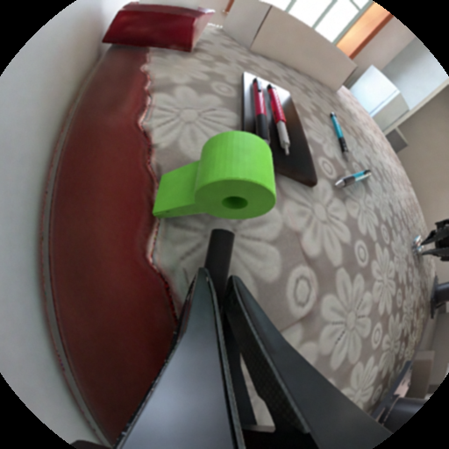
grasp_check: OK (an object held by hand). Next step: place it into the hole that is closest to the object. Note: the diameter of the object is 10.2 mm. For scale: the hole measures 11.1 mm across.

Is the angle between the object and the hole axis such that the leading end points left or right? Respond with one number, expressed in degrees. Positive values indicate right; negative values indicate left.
7
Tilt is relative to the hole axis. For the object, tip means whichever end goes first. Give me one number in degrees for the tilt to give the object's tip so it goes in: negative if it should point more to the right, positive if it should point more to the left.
+7°
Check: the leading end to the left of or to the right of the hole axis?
Left
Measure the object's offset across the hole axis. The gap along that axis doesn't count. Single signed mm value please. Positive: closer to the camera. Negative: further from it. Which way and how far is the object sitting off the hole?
-5
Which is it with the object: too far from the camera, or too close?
Too far from the camera, 5 mm.
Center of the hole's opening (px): (234, 203)
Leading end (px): (223, 233)
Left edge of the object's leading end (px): (211, 231)
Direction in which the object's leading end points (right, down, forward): [0.17, -0.91, 0.38]
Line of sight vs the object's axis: 71°
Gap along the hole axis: 12 mm
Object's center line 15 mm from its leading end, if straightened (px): (220, 269)
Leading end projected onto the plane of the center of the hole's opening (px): (224, 208)
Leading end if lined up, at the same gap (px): (233, 229)
